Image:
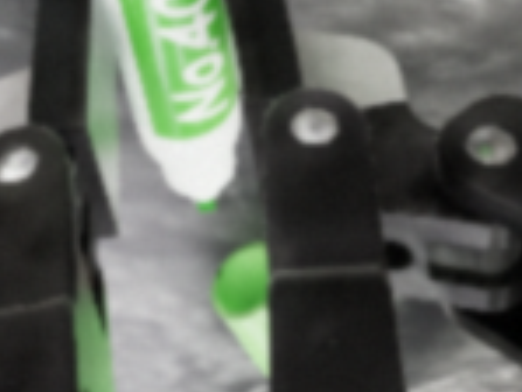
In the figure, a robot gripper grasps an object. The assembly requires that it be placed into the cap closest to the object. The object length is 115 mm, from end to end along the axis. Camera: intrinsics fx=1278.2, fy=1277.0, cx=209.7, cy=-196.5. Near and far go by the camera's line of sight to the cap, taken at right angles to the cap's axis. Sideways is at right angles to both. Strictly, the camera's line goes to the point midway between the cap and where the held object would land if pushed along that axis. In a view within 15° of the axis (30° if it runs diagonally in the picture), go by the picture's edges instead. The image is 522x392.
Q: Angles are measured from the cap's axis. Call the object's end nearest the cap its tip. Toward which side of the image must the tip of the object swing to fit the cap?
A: Right
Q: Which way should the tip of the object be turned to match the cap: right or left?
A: Right
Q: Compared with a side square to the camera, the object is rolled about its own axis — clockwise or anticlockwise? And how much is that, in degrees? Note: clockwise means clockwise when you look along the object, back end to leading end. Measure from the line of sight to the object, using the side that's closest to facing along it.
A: Hard to tell from this view: probably between 31° clockwise and 3° clockwise. A closer look or another angle would help.
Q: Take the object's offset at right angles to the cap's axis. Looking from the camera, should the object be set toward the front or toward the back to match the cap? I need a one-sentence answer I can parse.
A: It should be set toward the back.
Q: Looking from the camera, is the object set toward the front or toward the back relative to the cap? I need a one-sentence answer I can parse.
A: It is set toward the front.
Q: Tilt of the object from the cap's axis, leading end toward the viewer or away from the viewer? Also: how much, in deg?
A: 24° away
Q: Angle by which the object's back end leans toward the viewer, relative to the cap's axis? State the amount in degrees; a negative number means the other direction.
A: 24
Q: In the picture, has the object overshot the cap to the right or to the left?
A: It has overshot to the right.
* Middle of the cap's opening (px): (246, 280)
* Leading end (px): (206, 203)
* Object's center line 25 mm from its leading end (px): (190, 127)
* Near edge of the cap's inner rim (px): (264, 299)
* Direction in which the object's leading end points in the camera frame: [0.10, 0.70, 0.70]
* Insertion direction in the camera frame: [0.51, 0.72, 0.48]
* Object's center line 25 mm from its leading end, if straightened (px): (128, 116)
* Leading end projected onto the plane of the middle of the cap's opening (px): (272, 276)
